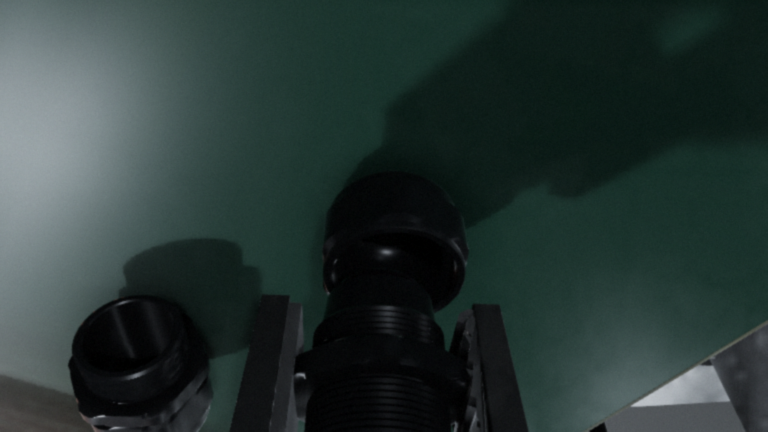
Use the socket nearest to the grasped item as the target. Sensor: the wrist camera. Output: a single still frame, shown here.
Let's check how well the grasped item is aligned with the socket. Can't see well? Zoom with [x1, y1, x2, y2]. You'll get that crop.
[260, 152, 540, 432]
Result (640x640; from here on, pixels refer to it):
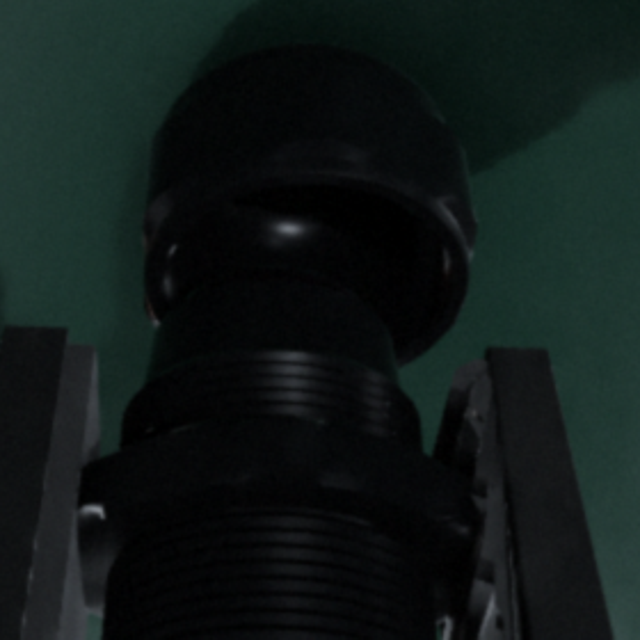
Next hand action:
Tilt the grasped item's rear end 7° toward the viewer, pivoting on its leading end. Move the grasped item 4.1 mm to the right. Then slide it straight in.
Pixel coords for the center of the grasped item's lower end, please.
[272, 316]
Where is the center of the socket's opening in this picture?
[307, 289]
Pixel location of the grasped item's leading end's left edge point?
[175, 317]
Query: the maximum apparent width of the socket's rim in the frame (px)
281 px
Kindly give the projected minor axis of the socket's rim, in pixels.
190 px
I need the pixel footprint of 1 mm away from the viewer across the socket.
5.8
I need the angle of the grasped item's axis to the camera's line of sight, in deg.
56°
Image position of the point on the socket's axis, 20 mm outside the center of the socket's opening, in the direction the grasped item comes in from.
[312, 431]
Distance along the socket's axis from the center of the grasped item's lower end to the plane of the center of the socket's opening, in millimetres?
2.7 mm
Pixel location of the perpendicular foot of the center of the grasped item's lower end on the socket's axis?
[308, 307]
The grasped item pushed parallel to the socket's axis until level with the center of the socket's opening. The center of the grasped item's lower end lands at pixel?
[272, 298]
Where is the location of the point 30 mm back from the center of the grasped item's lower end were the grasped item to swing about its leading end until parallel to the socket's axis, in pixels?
[274, 546]
